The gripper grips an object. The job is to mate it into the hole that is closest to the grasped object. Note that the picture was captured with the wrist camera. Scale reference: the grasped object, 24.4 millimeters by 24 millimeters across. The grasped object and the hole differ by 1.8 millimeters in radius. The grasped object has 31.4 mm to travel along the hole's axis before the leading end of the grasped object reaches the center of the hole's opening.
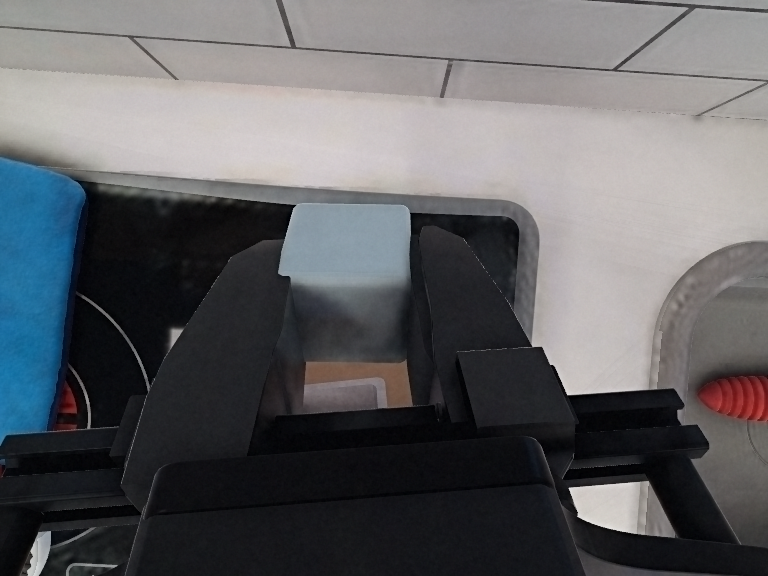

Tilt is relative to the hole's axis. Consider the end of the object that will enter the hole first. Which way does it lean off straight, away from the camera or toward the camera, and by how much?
Away from the camera, 12°

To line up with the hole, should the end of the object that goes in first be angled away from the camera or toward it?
toward

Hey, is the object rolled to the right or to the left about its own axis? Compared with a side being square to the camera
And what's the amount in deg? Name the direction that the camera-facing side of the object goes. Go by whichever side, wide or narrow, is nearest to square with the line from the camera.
7° left

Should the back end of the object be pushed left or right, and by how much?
Left, 2°

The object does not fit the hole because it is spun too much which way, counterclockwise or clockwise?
clockwise

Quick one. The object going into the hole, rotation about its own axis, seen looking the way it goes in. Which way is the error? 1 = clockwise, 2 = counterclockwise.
1

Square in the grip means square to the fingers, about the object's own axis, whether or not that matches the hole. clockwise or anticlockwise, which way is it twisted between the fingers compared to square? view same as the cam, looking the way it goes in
clockwise

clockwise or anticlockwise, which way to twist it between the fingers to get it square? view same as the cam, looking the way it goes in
anticlockwise
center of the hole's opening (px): (324, 426)
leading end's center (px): (352, 322)
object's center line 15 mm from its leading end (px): (349, 273)
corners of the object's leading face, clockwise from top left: (306, 285), (405, 286), (406, 367), (290, 364)
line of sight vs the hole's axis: 43°
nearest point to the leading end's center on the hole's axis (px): (304, 328)
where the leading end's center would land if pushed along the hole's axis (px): (366, 420)
